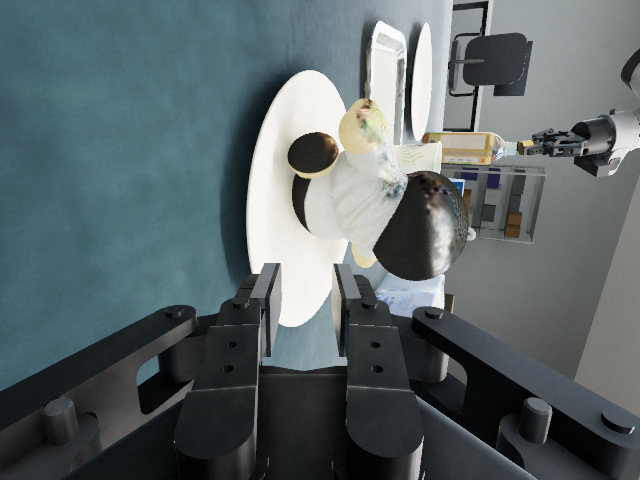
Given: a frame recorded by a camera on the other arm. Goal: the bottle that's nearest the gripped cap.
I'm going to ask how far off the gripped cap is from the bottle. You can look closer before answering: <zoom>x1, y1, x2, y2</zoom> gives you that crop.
<zoom>470, 110, 570, 210</zoom>
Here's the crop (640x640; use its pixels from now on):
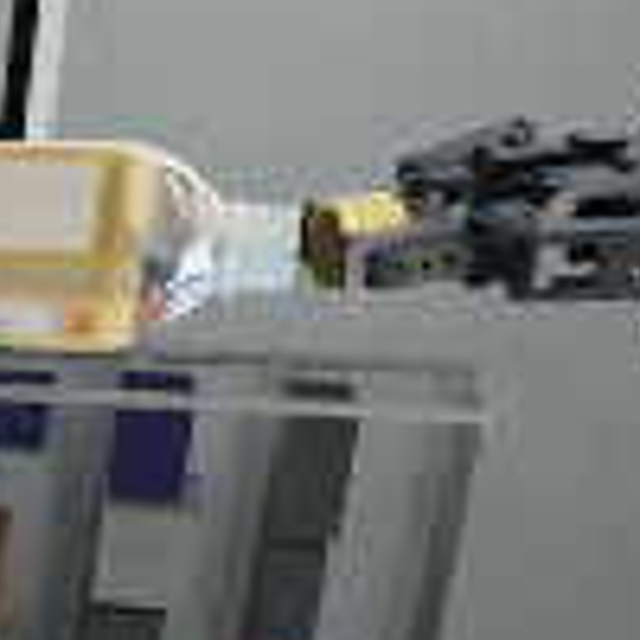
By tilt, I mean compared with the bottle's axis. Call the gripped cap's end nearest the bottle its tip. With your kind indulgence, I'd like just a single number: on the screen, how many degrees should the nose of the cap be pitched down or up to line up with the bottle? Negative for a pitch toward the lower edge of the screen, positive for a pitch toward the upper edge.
+10.8°
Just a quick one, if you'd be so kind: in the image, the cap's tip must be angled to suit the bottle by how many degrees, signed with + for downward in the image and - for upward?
-10.8°
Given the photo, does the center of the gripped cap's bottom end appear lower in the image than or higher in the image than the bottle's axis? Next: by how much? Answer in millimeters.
1 mm higher
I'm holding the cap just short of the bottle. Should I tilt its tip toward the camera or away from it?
Away from the camera.
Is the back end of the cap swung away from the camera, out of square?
Yes
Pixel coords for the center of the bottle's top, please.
(295, 250)
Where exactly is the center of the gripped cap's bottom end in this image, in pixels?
(326, 247)
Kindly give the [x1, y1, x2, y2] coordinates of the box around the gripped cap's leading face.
[307, 201, 347, 293]
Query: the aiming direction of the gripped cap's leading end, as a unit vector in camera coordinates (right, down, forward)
[-0.98, 0.14, 0.11]
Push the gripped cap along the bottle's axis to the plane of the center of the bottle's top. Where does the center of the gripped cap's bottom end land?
(294, 246)
